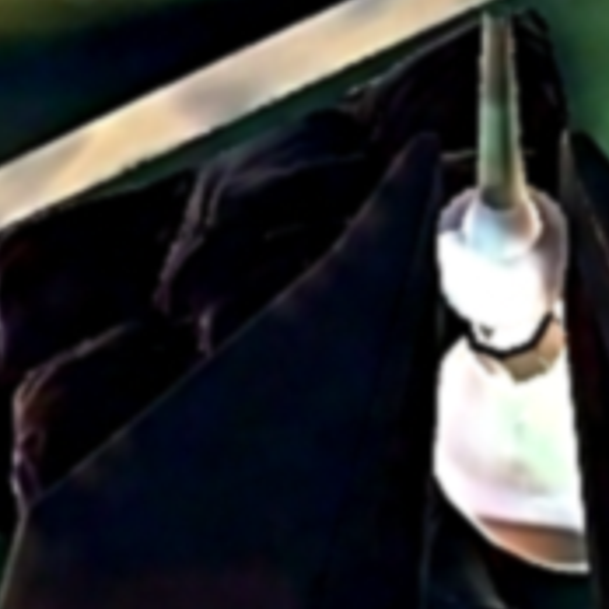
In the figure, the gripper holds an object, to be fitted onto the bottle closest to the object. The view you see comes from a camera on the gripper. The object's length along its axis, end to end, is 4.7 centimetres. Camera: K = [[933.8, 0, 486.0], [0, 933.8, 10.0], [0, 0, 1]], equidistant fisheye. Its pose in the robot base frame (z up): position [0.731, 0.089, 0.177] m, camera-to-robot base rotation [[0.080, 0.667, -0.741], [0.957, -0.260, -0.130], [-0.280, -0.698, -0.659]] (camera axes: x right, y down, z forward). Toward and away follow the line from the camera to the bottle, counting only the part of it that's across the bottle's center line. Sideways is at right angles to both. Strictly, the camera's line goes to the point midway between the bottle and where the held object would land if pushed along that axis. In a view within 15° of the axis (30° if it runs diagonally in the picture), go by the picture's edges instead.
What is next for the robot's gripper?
Tilt the object's back end 13° to the left and 6° away from the viewer, pivoting on its leading end. Shift the object 2 mm to the left and 4 mm toward the viewer. Then slide it straight on.
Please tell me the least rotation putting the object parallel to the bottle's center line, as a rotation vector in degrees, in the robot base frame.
[15, -1, 0]
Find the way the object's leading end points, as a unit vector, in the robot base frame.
[-0.03, -0.25, -0.97]
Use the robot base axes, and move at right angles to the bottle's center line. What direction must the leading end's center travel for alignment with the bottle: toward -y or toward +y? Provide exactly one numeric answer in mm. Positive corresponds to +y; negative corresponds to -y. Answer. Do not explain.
-1
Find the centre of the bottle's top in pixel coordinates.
(506, 316)
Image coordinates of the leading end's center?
(503, 274)
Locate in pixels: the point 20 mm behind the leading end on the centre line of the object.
(500, 184)
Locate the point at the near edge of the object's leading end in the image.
(531, 325)
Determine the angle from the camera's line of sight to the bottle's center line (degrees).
31
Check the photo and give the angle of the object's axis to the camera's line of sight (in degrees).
30
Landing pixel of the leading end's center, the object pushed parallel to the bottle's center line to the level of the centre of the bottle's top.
(508, 283)
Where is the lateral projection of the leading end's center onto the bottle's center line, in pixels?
(501, 308)
